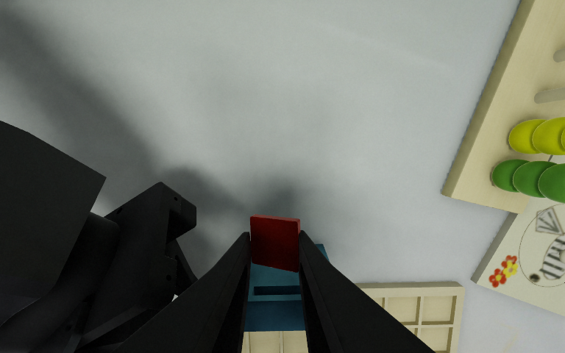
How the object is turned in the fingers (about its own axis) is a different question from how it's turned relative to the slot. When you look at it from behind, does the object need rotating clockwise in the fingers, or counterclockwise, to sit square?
counterclockwise
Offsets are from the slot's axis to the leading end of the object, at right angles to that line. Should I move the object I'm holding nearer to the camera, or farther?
I should move it farther.
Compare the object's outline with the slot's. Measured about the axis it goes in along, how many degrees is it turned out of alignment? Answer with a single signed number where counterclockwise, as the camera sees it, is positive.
-21 degrees
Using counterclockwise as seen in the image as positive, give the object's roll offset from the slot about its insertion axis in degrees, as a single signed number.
-21
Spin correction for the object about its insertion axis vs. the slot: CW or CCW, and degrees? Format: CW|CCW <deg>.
CCW 21
